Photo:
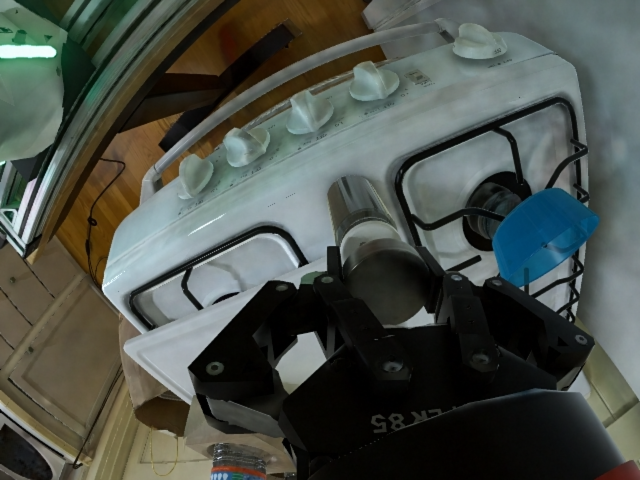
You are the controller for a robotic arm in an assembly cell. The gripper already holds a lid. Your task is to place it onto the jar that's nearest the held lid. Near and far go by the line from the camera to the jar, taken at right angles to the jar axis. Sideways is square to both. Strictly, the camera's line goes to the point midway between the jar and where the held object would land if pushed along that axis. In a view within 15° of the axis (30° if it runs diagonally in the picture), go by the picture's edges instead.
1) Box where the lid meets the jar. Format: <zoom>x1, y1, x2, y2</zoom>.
<zoom>310, 150, 510, 350</zoom>
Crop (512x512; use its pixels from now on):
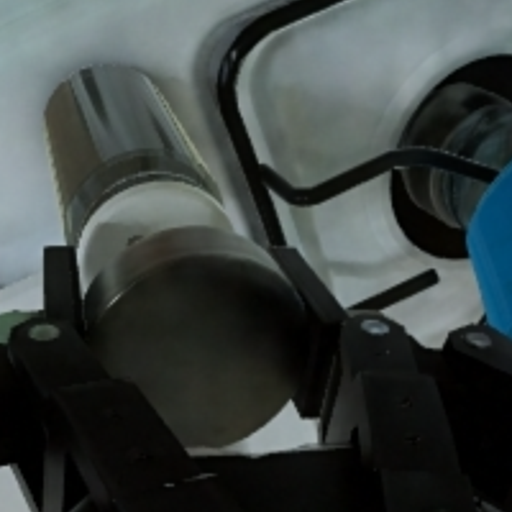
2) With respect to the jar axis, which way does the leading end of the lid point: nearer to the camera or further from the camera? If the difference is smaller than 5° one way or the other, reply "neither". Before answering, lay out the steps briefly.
If it were straight, the lid would be seen about 39° from end-on
It's seen about 32° from end-on
Its rear end leans 39 - 32 = 7° nearer to the camera, so its leading end points further from the camera
=> further
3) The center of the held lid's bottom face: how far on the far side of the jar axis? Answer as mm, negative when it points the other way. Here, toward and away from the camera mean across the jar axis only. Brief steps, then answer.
Leading end at [185, 326], jar at [160, 264]
Gap along the axis ≈ 34.6 mm
Pushed straight on, it lands at [152, 238]
Its miss has a component of 26.9 px nearer to the camera
Scale that way ≈ 3.52 px/mm
Offset = 26.9 / 3.52 = 7.6 mm
=> -7.6
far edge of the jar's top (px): [182, 324]
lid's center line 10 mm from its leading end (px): [195, 352]
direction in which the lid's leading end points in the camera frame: [-0.01, -0.38, 0.92]
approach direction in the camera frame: [-0.05, -0.49, 0.87]
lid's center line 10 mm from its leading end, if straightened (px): [196, 357]
